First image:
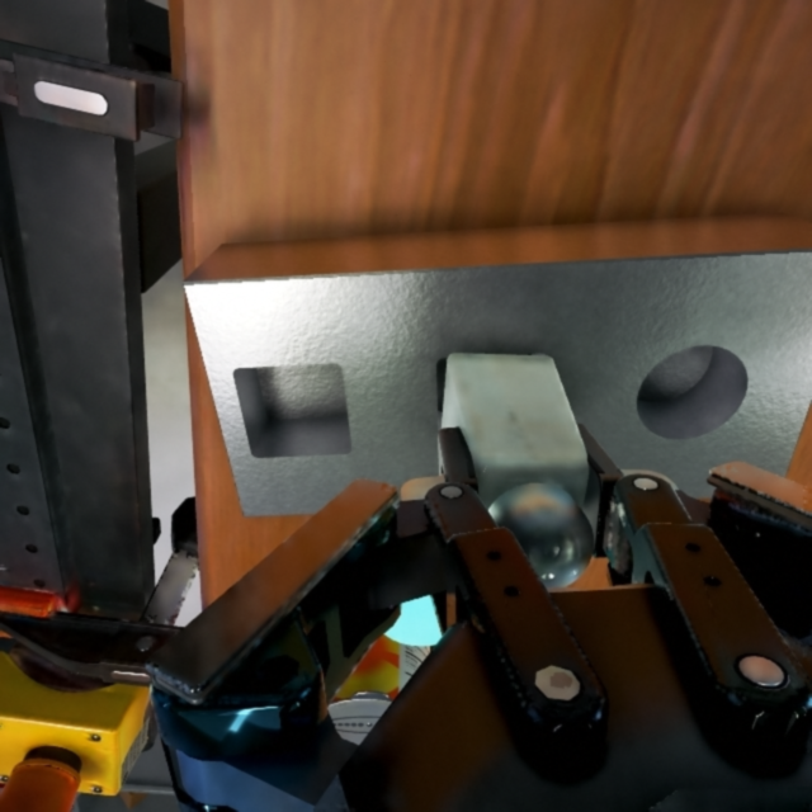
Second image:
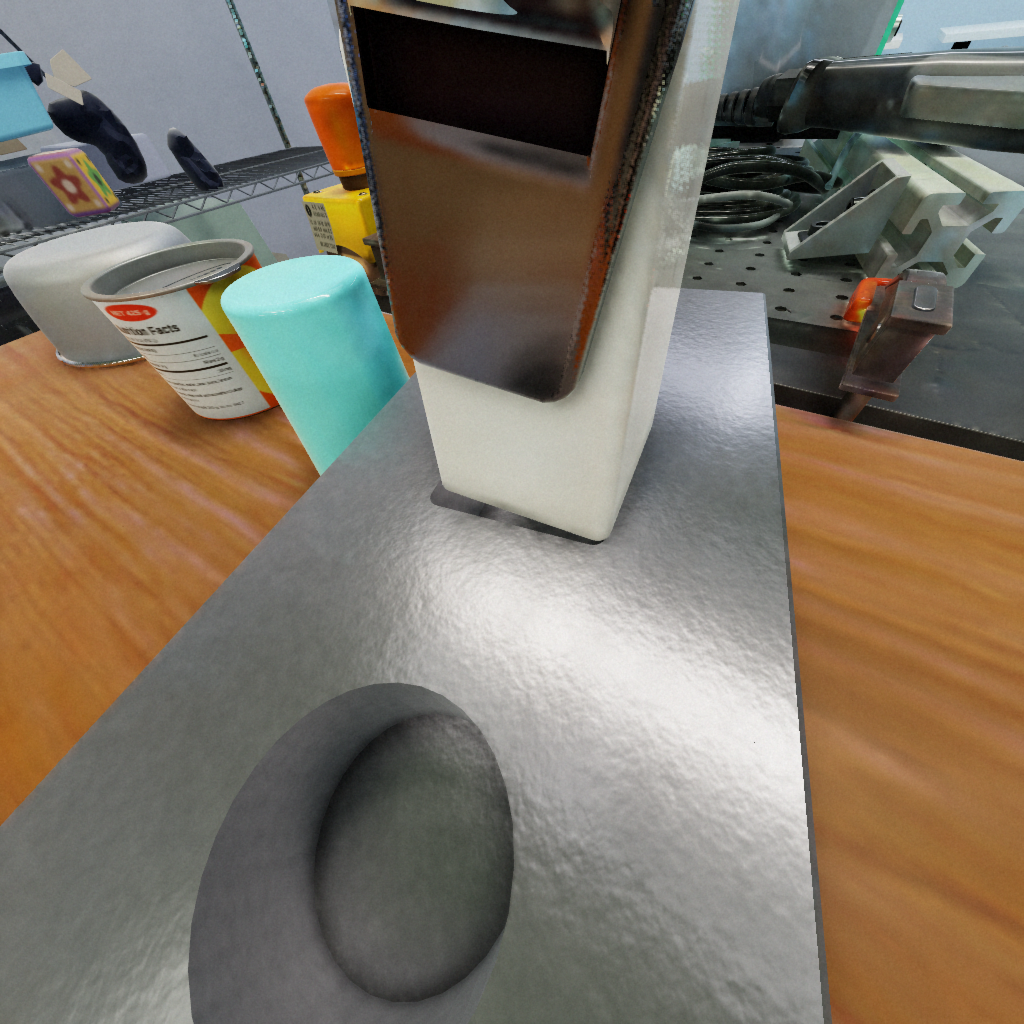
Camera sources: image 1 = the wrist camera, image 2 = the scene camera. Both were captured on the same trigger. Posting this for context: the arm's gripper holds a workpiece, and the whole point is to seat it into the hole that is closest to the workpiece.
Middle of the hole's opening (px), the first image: (491, 403)
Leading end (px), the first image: (494, 399)
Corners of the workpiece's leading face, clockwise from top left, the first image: (447, 351), (553, 354), (537, 443), (439, 441)
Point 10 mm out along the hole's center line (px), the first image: (494, 419)
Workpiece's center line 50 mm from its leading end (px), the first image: (523, 492)
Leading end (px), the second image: (550, 455)
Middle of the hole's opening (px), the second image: (537, 459)
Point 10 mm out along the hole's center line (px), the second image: (536, 423)
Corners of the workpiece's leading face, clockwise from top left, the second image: (513, 392), (653, 423), (605, 547), (439, 490)
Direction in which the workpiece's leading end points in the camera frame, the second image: [0.08, 0.59, 0.80]
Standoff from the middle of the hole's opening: 2.7 mm
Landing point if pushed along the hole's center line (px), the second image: (550, 464)
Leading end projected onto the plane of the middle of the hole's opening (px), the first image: (493, 395)

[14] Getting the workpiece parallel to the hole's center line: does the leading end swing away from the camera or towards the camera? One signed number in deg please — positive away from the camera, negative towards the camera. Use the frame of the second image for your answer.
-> -1

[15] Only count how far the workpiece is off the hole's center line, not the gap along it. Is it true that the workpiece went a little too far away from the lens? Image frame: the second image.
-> No

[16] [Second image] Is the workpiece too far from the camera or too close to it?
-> Too close to the camera, by 1.7 mm.

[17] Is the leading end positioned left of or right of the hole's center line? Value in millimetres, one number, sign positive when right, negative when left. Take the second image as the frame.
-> 2.9

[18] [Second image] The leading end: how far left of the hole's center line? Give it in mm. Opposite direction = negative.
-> -2.9

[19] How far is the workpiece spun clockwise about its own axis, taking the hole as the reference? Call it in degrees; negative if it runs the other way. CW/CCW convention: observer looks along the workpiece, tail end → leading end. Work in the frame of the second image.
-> 6

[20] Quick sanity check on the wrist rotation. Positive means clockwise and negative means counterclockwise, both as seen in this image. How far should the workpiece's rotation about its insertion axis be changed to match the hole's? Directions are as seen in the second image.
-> -6°

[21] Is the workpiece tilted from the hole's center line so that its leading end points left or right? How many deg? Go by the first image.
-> Left, 1°
